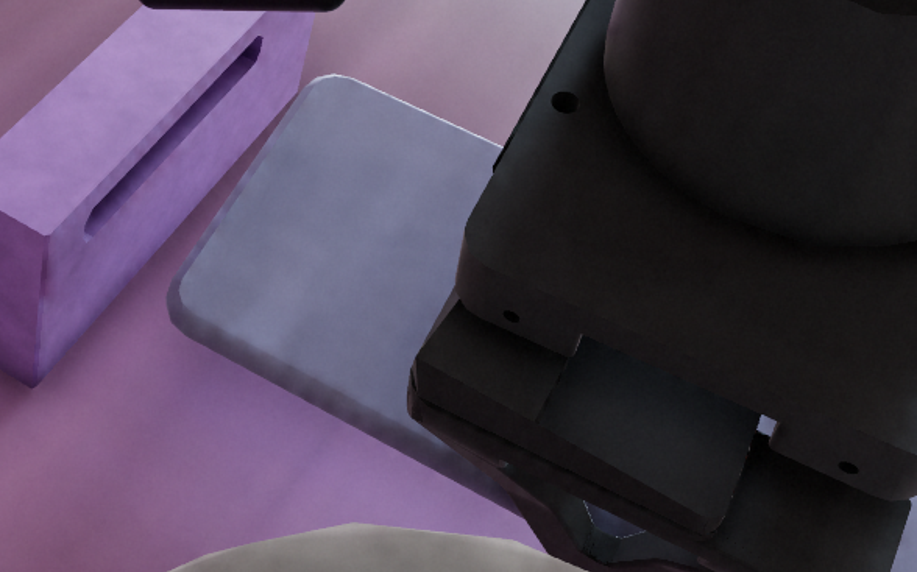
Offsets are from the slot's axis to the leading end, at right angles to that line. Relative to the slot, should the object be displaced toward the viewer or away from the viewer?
Away from the viewer
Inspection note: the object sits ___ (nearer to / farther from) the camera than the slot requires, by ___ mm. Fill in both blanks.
Nearer to, 3.9 mm
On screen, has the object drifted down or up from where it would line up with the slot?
Down
